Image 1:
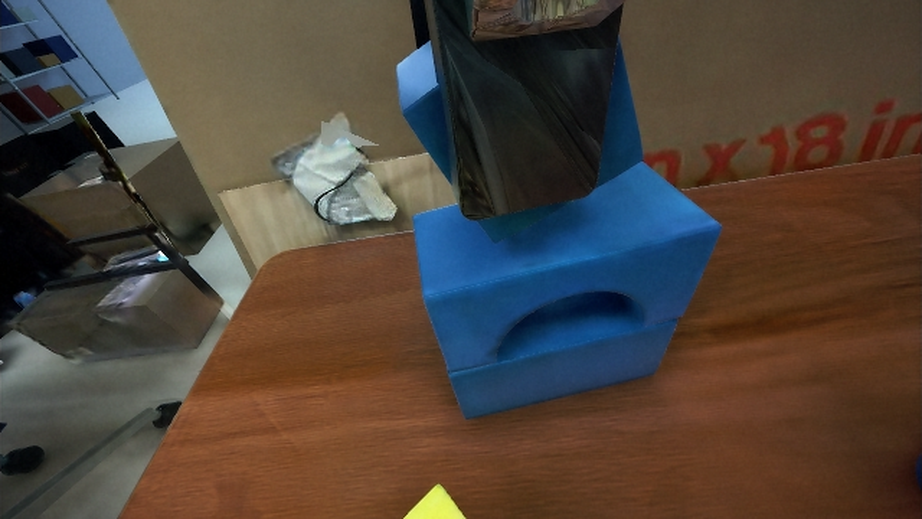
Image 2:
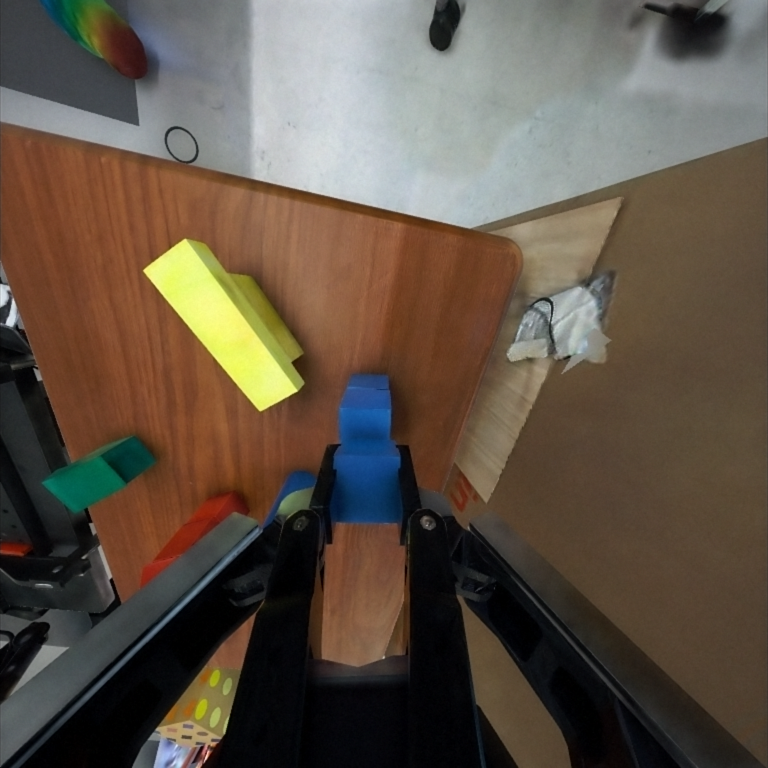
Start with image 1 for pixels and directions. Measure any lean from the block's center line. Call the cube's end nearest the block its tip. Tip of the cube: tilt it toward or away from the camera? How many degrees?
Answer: Toward, 6°
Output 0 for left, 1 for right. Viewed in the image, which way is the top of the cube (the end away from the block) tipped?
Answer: 0
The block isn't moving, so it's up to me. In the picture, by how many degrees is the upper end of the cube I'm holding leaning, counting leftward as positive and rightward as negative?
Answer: 20°
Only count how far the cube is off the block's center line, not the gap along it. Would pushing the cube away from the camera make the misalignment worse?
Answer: Yes
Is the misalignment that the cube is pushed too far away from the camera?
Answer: Yes
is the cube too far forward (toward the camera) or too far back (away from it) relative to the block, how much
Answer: too far back, 2.7 mm
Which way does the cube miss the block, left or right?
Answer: left
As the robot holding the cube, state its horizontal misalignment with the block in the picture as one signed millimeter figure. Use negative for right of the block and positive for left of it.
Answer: +1.7 mm
